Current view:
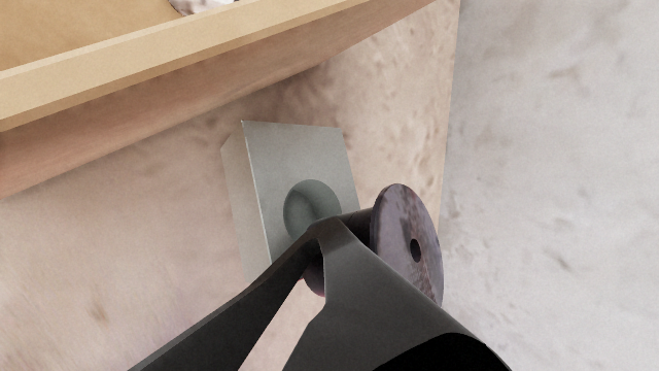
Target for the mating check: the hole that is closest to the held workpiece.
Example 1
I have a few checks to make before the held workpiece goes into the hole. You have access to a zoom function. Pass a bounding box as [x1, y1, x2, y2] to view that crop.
[200, 71, 500, 371]
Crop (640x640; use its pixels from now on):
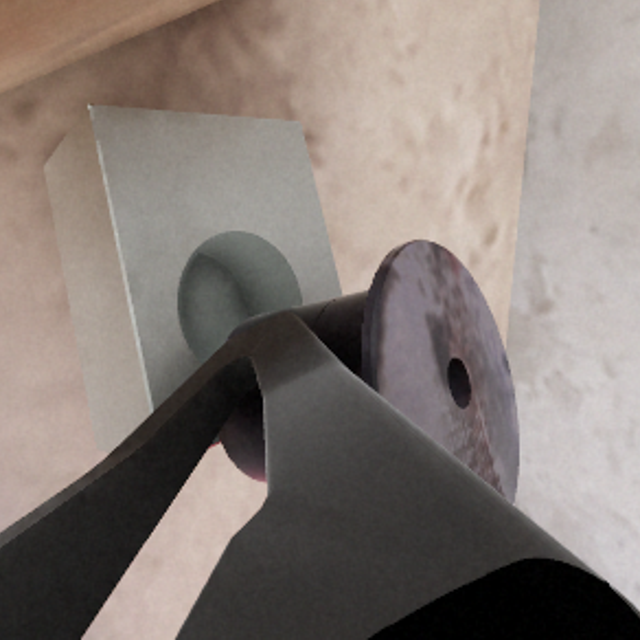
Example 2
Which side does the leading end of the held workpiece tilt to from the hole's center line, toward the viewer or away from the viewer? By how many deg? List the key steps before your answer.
If it were straight, the held workpiece would be seen about 38° from end-on
It's seen about 44° from end-on
Its rear end leans 44 - 38 = 6° away from the viewer, so its leading end points toward the viewer
Answer: Toward, 6°
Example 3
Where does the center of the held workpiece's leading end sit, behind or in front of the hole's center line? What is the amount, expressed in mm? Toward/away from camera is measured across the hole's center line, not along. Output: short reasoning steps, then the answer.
Leading end at [270, 394], hole at [246, 304]
Gap along the axis ≈ 9.3 mm
Pushed straight in, it lands at [246, 393]
Its miss has a component of 6.4 px toward the viewer
Scale that way ≈ 3.38 px/mm
Offset = 6.4 / 3.38 = 1.9 mm
Answer: In front, 1.9 mm
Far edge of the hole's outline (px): [302, 303]
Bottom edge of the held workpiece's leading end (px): [280, 480]
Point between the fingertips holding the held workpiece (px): [312, 400]
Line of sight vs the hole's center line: 36°
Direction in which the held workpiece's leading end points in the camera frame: [-0.71, 0.25, 0.66]
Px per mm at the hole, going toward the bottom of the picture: 4.0
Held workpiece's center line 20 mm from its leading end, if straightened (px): [334, 396]
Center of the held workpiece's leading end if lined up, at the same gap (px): [269, 299]
